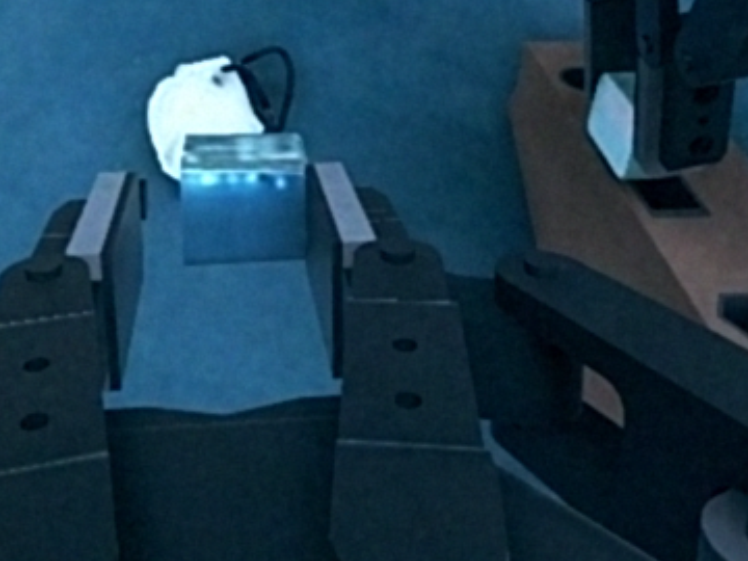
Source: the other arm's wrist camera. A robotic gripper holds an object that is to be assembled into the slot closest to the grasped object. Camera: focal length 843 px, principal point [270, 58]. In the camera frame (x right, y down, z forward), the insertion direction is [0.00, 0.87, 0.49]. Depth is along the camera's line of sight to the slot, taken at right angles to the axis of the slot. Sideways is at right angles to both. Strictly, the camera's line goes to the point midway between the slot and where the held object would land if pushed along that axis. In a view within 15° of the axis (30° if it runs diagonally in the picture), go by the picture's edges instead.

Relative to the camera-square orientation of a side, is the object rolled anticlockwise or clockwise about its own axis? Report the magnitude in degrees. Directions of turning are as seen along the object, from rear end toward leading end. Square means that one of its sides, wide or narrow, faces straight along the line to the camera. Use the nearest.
anticlockwise, 30.6°
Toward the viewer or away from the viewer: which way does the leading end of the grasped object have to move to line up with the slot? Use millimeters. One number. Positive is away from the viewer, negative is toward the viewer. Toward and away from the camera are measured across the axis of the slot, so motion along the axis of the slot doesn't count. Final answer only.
-0.9
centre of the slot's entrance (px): [651, 174]
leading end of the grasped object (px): [619, 153]
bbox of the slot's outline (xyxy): [607, 142, 701, 209]
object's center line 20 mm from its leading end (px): [634, 96]
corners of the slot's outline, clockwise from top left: [607, 143], [652, 142], [701, 208], [651, 209]
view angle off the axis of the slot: 56.7°
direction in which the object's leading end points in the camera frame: [0.00, 0.86, 0.52]
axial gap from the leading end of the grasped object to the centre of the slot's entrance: 3.6 mm
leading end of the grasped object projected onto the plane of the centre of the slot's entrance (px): [616, 163]
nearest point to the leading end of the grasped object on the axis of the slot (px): [654, 164]
